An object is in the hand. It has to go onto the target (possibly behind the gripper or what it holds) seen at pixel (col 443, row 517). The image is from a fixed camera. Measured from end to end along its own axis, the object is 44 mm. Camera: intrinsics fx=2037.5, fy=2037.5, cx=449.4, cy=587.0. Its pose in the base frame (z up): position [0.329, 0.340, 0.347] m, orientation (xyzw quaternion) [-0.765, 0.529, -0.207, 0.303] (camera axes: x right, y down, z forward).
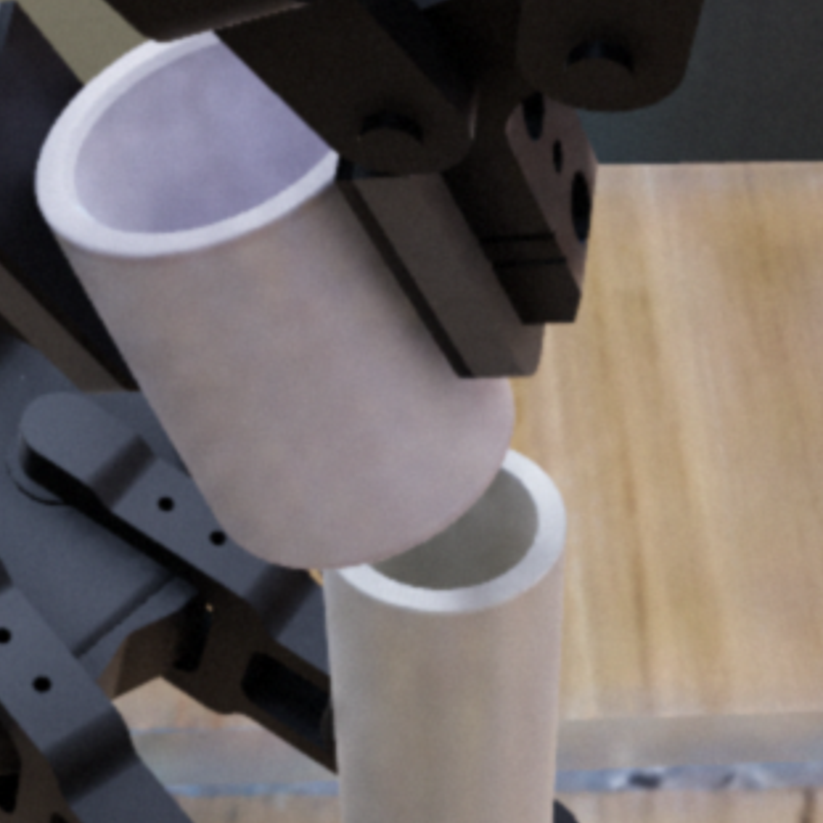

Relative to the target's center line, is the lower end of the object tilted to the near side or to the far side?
Far side
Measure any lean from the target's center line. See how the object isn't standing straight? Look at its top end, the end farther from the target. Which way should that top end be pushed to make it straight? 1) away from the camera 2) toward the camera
1
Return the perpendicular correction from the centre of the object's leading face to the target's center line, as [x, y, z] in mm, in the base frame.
[1.5, -8.7, 0.0]
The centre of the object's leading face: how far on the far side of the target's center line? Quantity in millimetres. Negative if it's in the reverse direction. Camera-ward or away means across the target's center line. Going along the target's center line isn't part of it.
2.0
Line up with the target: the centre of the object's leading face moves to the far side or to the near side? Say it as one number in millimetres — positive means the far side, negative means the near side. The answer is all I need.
-2.0
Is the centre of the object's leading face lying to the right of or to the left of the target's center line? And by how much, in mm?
8.6 mm left
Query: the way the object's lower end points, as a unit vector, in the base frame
[0.16, -0.23, -0.96]
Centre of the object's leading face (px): (360, 445)
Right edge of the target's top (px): (568, 514)
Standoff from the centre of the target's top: 9.1 mm
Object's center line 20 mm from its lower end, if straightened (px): (353, 296)
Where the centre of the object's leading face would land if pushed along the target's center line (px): (363, 507)
